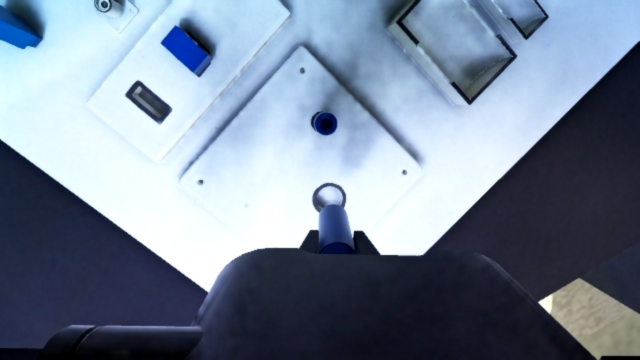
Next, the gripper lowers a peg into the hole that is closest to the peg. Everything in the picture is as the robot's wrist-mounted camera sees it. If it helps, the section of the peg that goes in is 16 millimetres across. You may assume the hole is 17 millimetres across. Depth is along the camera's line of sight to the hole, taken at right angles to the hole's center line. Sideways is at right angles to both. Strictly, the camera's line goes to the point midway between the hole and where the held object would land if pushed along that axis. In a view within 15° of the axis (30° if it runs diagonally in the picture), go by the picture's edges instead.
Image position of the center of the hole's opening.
[329, 199]

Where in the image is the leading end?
[333, 217]

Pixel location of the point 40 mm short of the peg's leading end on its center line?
[335, 250]

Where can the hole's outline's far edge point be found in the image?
[335, 211]

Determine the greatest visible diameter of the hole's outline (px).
27 px

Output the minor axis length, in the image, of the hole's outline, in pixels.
25 px

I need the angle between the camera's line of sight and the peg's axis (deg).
20°

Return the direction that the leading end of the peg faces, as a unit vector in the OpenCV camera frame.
[0.00, -0.25, 0.97]

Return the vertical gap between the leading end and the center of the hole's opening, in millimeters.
35 mm

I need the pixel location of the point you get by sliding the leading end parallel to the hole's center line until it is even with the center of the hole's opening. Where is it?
[325, 200]

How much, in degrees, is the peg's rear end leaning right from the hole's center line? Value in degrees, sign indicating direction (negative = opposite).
-7

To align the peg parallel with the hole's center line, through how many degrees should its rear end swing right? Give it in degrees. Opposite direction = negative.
7

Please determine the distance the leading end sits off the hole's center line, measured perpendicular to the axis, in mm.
3 mm
